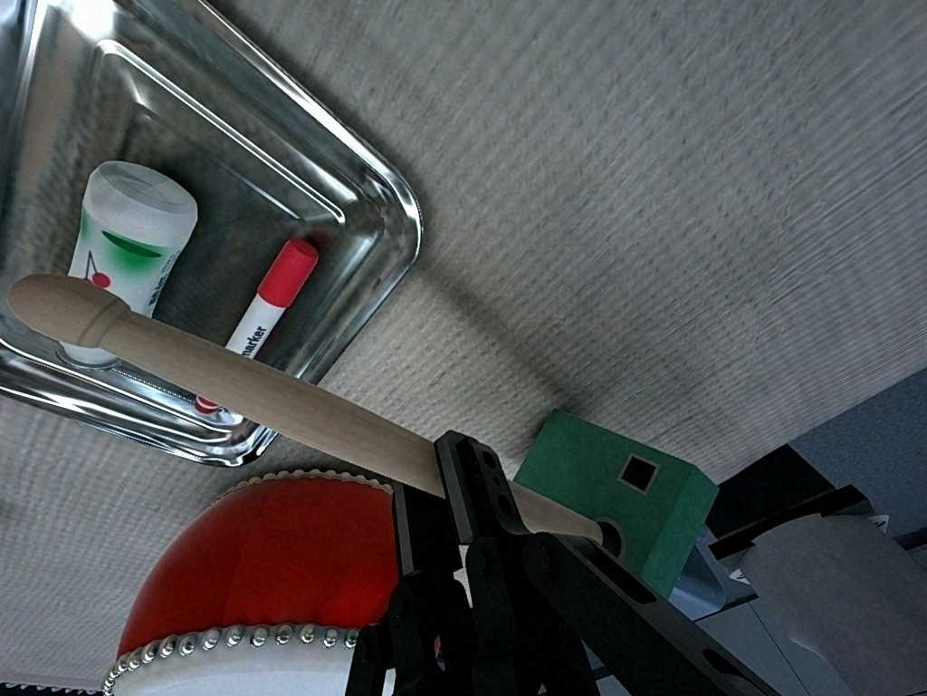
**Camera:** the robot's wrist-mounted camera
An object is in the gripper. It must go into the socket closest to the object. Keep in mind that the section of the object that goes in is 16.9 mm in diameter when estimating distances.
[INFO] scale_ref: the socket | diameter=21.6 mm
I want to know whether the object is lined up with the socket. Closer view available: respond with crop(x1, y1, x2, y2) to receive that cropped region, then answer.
crop(530, 470, 680, 620)
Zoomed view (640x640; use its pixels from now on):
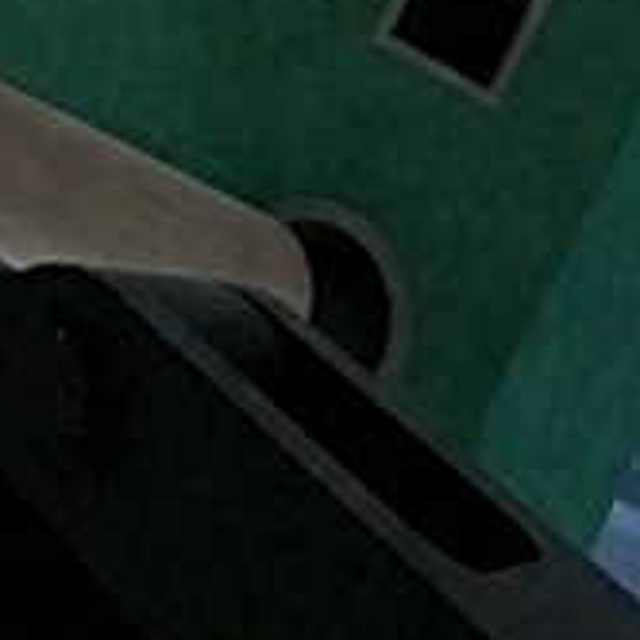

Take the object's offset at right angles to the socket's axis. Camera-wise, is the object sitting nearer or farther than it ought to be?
farther

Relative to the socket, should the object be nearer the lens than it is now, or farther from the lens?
Nearer

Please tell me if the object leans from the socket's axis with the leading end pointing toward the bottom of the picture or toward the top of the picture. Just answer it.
Up

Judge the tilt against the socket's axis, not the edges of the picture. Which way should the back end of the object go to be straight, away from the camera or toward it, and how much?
Away from the camera, 5 degrees.

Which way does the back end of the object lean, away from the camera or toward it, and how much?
Toward the camera, 5 degrees.

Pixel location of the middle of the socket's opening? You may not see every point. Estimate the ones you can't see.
[310, 307]

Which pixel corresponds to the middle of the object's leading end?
[256, 284]

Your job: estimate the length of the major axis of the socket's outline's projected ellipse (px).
184 px

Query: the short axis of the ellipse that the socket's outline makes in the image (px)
152 px

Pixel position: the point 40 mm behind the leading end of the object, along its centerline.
[89, 211]

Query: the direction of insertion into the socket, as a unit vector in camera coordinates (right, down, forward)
[0.72, 0.55, 0.43]

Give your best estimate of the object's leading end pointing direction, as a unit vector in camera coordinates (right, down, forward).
[0.69, 0.51, 0.52]

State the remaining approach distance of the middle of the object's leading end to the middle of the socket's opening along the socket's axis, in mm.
7.3 mm

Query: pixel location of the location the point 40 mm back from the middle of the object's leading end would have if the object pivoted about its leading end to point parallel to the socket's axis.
[73, 183]

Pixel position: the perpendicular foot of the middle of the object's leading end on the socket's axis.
[280, 290]

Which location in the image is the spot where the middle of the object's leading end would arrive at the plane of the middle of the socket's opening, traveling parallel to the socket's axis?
[286, 301]
